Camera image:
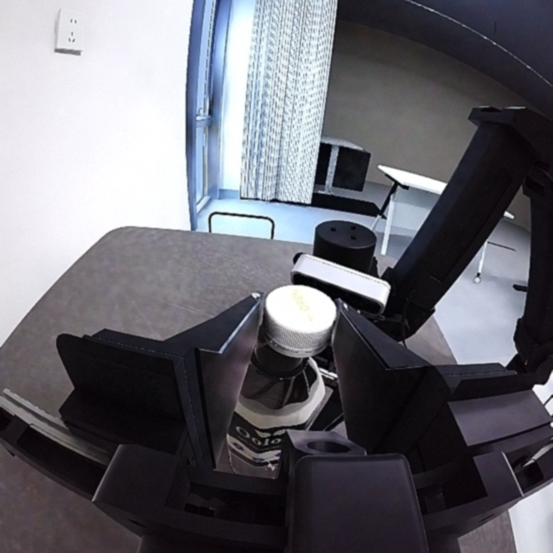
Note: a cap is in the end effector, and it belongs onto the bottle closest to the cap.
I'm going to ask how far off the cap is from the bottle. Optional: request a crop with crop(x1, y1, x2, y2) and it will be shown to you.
crop(230, 250, 380, 400)
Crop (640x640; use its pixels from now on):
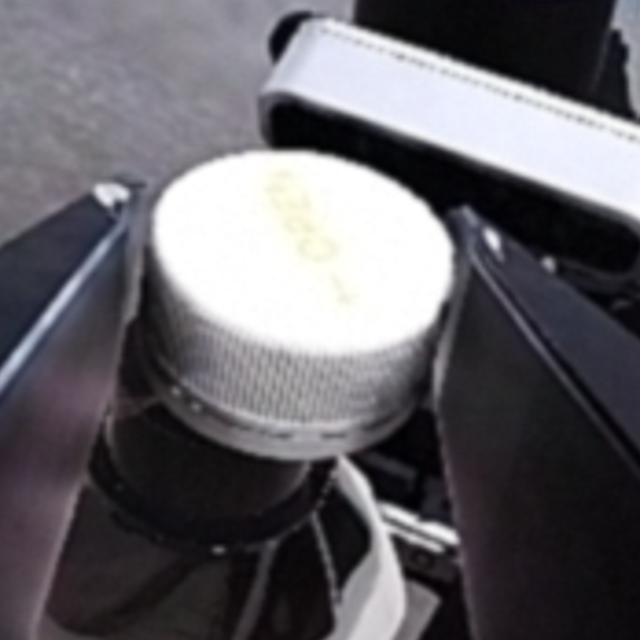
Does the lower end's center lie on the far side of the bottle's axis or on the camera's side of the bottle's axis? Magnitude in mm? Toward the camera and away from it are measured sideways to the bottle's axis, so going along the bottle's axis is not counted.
5.2 mm to the camera's side
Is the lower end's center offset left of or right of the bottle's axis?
Right
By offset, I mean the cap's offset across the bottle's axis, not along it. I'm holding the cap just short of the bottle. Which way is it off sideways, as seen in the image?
Right.
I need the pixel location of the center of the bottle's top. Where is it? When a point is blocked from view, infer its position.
(223, 363)
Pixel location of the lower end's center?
(282, 349)
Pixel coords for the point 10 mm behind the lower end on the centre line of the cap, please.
(297, 276)
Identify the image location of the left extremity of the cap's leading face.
(140, 321)
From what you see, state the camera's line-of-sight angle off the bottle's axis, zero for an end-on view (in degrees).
43.3
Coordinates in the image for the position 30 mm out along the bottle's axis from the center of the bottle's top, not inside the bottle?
(263, 148)
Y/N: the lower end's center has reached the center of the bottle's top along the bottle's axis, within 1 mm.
No
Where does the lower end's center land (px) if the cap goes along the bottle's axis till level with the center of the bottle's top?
(268, 407)
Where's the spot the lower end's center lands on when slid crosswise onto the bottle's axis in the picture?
(234, 303)
